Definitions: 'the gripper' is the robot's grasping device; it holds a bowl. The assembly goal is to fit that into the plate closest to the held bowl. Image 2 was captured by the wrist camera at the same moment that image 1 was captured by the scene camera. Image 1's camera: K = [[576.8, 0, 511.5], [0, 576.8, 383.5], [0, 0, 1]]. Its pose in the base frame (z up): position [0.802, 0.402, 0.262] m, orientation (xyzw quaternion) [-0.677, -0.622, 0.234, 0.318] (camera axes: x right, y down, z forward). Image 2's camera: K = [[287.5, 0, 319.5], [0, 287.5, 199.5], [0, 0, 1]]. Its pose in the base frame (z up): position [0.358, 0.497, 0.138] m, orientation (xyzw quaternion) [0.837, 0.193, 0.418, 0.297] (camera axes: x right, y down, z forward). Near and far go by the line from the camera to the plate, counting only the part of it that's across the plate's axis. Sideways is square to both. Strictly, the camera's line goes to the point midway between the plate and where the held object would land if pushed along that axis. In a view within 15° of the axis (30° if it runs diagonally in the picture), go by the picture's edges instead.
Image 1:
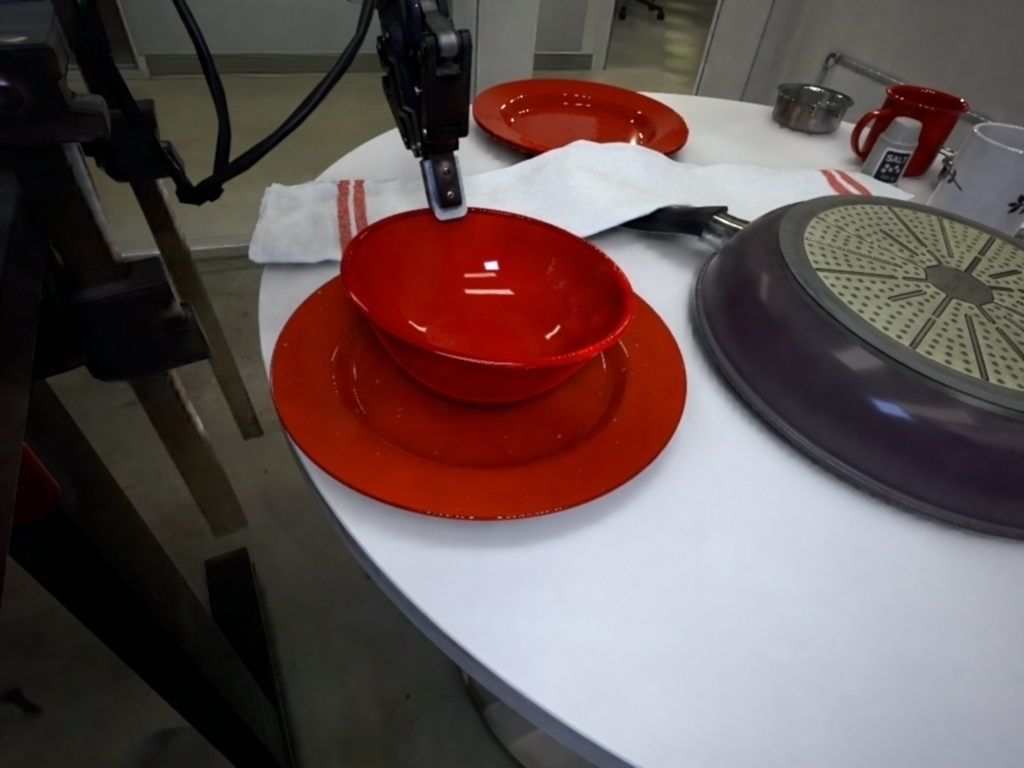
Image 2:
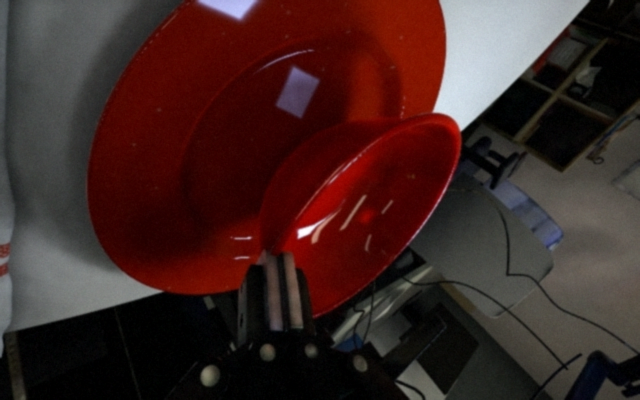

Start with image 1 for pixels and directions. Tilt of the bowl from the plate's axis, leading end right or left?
left

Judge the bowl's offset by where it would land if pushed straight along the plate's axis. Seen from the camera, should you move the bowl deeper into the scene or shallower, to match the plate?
Deeper

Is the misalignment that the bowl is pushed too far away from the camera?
No

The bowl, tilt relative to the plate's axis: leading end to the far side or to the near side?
near side

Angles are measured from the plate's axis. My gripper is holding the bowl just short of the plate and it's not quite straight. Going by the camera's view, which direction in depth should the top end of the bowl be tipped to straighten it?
Toward the camera
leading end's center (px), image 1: (479, 349)
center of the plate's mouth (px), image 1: (482, 345)
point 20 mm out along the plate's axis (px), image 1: (483, 320)
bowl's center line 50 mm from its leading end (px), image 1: (490, 280)
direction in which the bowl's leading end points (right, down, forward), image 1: [-0.16, 0.75, 0.65]
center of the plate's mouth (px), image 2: (310, 178)
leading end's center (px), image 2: (320, 186)
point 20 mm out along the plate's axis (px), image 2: (327, 196)
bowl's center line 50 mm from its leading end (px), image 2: (367, 229)
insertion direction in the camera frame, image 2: [-0.58, -0.66, 0.47]
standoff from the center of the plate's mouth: 4.9 mm
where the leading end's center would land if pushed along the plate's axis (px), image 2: (316, 182)
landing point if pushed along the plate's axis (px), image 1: (479, 355)

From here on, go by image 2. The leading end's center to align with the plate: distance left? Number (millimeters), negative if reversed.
0.9

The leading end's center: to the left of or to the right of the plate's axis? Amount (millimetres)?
right, 0.9 mm
